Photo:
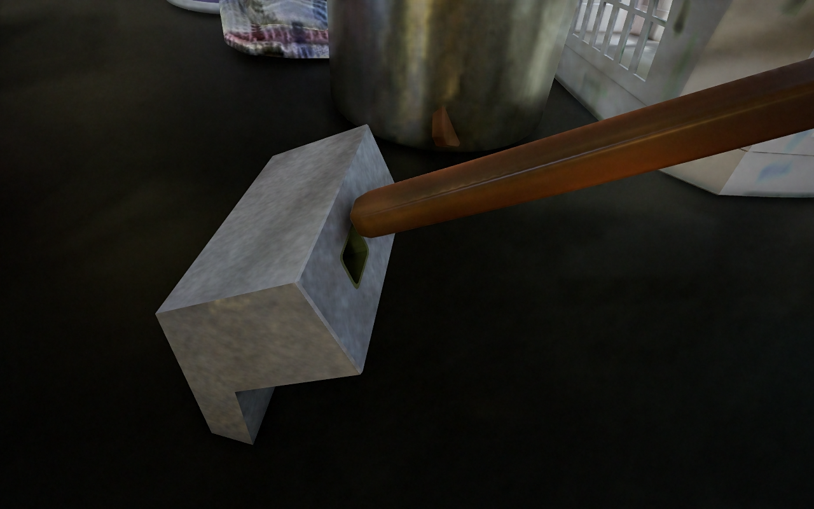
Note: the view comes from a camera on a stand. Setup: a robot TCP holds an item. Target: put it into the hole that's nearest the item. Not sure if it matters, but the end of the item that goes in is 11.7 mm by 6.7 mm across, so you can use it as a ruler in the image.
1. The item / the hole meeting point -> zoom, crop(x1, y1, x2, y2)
crop(270, 130, 500, 360)
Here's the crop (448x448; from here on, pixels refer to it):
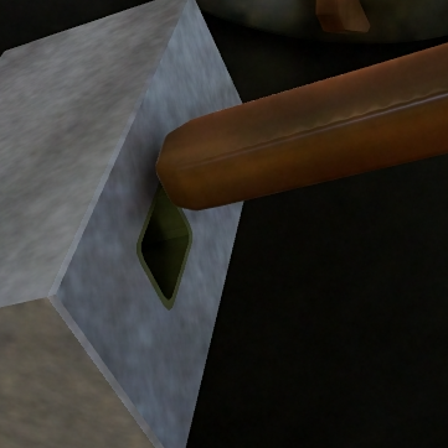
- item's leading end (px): [167, 170]
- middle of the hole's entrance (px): [166, 241]
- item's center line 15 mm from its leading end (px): [287, 140]
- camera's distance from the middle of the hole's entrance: 10.1 cm
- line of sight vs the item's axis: 67 degrees
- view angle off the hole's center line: 65 degrees
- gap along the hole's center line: 1 mm
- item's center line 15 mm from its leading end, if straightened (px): [286, 139]
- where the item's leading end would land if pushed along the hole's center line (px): [159, 173]

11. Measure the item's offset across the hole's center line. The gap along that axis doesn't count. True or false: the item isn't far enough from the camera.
False

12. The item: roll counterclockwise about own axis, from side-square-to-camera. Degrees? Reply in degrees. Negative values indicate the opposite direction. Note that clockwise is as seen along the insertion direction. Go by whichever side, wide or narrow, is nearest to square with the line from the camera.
32

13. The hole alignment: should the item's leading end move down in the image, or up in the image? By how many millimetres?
8 mm down

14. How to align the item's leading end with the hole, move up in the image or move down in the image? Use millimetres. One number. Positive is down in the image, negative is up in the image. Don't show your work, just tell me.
8
